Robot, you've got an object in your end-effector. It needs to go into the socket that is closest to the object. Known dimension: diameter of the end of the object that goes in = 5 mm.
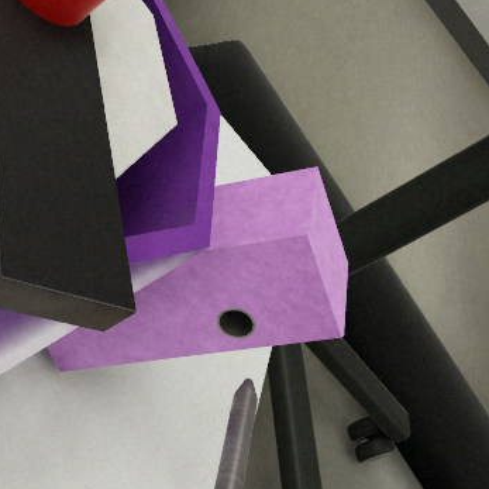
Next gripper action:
Swing the object's back end 3° away from the camera, pivoting on its leading end. Move the object 5.2 mm left and 4.6 mm toward the camera. Then guide it straight in.

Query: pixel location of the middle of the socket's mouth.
(236, 323)

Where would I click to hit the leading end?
(248, 380)

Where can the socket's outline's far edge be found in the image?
(233, 336)

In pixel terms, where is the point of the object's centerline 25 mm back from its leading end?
(230, 479)

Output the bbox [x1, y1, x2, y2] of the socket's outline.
[219, 310, 252, 336]

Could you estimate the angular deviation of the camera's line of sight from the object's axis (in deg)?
44°

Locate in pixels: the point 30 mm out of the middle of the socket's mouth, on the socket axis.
(210, 434)

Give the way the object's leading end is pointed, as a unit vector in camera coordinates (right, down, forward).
[0.17, -0.42, 0.89]

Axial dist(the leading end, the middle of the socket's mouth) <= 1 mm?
No

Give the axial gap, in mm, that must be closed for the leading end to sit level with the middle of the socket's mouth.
10.6 mm

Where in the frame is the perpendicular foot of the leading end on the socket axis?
(227, 359)

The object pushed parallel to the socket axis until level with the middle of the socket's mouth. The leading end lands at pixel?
(255, 344)
